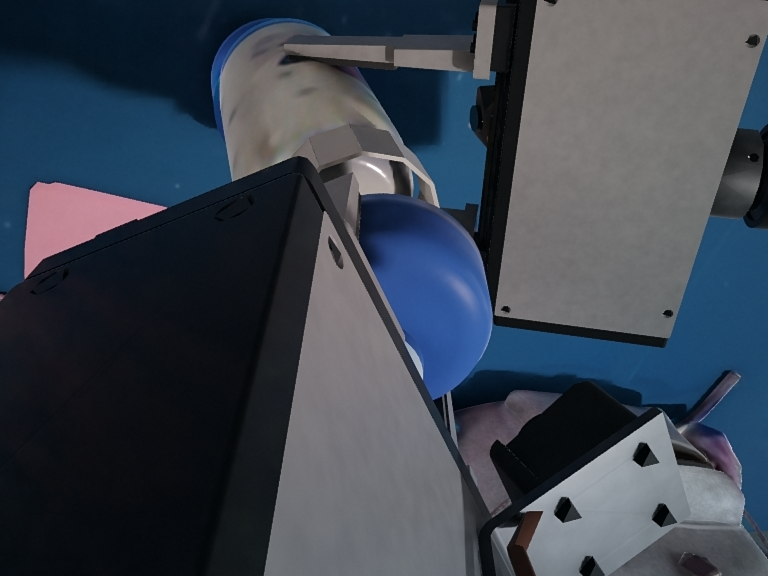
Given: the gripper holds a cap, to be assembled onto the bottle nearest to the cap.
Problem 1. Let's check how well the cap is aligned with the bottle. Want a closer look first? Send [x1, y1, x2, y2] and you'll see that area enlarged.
[180, 90, 560, 470]
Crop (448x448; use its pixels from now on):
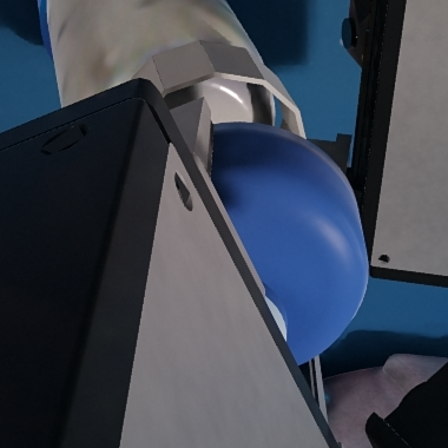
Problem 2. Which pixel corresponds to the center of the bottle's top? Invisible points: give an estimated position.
(215, 162)
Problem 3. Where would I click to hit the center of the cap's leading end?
(240, 227)
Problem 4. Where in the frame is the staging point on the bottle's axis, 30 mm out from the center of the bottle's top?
(240, 222)
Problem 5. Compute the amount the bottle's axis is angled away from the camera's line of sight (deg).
33°
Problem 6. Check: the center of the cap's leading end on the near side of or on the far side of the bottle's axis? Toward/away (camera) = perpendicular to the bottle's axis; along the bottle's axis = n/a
Far side
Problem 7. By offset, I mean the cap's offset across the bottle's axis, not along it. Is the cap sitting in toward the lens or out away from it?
out
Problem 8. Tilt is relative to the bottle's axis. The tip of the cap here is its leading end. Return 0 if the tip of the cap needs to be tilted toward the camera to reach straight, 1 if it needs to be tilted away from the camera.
0
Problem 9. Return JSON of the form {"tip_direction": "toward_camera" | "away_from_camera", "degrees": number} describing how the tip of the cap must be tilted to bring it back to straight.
{"tip_direction": "toward_camera", "degrees": 6}
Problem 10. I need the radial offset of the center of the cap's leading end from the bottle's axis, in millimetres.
2.4 mm
